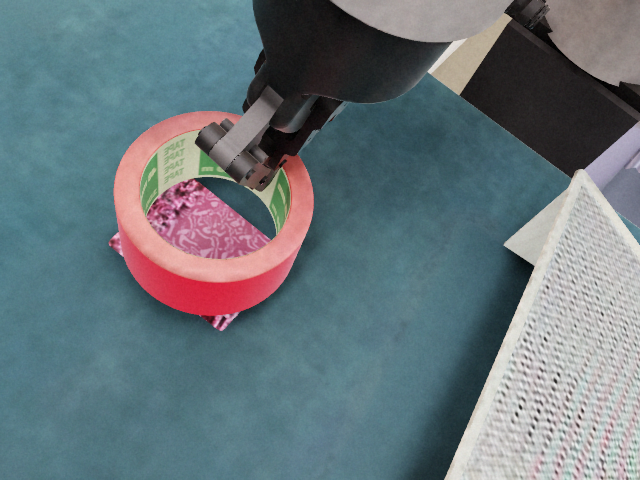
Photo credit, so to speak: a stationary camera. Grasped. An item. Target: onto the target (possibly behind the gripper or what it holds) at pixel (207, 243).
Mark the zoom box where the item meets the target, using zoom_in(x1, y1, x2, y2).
zoom_in(10, 130, 270, 390)
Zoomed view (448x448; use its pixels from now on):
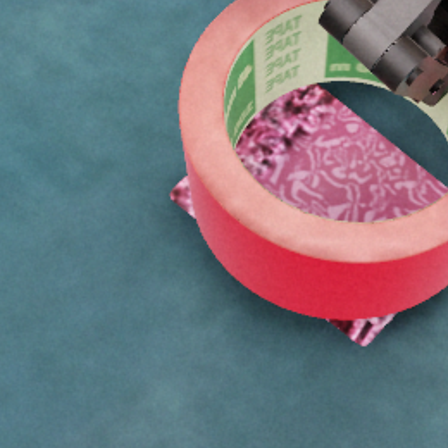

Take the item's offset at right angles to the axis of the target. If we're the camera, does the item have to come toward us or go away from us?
away from us

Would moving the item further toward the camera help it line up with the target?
No

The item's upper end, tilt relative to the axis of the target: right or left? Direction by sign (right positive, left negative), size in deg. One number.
-1
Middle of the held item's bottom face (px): (347, 178)
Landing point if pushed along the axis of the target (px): (342, 202)
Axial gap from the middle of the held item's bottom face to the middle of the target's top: 1.92 cm
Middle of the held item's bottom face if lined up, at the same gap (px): (344, 170)
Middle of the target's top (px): (340, 195)
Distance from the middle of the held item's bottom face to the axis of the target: 0.28 cm
